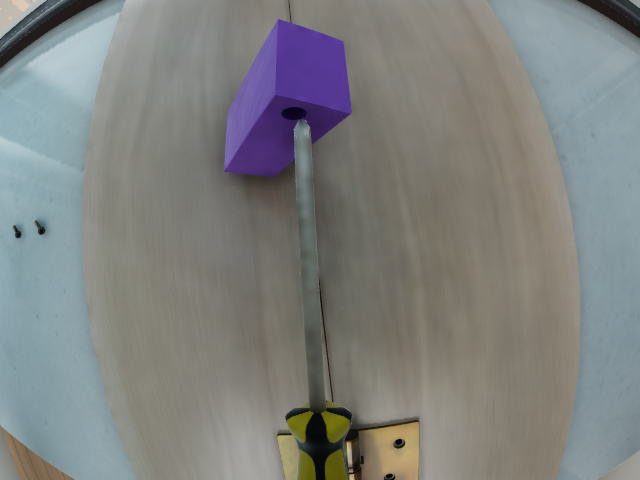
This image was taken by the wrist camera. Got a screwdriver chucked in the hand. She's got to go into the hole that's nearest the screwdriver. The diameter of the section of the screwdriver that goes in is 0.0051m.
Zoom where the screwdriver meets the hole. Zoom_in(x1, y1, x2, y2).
zoom_in(210, 60, 370, 220)
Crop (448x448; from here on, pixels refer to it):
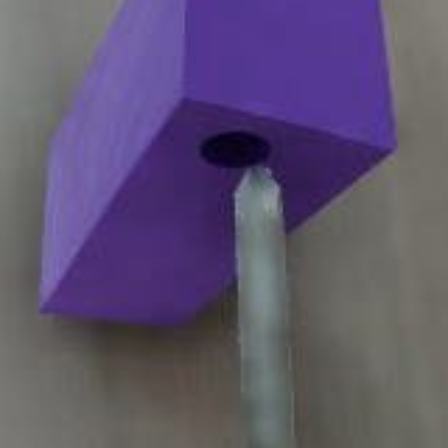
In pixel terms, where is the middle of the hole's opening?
x=235, y=150
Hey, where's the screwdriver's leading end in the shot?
x=257, y=167
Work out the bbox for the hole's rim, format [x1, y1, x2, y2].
[199, 131, 271, 167]
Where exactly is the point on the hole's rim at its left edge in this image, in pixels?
x=198, y=151
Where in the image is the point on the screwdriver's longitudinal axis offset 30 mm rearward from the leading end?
x=268, y=431
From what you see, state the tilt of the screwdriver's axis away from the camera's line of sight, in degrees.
64 deg
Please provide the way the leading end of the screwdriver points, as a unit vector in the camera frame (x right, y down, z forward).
[-0.05, -1.00, 0.05]
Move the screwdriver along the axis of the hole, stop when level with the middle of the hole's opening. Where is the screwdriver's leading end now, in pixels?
x=256, y=141
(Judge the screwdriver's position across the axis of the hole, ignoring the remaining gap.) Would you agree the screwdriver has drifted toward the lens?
Yes
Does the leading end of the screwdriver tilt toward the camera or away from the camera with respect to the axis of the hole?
Toward
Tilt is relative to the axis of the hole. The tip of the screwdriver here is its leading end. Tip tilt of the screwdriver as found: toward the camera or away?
As found, the tip is tilted 4° toward the camera.
